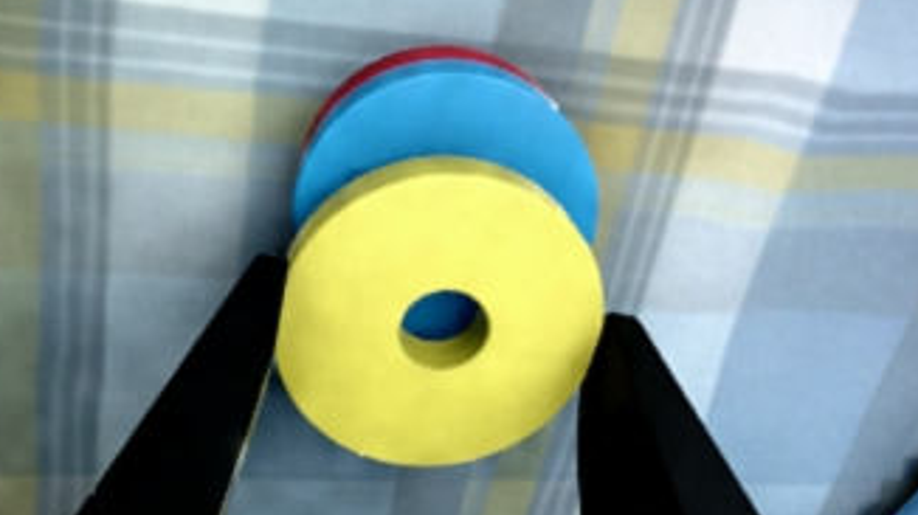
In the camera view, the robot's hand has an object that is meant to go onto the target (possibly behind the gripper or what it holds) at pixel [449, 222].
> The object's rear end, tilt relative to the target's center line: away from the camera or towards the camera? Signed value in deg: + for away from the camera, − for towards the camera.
-2

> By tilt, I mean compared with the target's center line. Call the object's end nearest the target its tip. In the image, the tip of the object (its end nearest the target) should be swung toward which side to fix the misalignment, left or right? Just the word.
right

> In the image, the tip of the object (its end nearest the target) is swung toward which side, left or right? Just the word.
left

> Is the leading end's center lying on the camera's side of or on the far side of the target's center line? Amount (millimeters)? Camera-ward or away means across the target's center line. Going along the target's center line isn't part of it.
far side, 9 mm

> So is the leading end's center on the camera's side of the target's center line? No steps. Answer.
no

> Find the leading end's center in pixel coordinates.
(437, 302)

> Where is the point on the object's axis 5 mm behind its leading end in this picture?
(441, 320)

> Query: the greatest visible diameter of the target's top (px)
310 px

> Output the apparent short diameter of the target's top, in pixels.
278 px

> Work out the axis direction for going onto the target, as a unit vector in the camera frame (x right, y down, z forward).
[-0.14, -0.38, 0.91]

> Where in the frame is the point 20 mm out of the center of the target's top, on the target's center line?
(467, 292)

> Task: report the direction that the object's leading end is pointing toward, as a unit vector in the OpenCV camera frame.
[-0.17, -0.35, 0.92]

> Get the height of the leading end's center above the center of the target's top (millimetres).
5 mm

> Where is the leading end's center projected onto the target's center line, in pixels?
(453, 238)

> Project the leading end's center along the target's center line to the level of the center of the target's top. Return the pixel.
(433, 284)

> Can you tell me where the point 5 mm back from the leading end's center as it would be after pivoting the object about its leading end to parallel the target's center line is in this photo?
(440, 322)
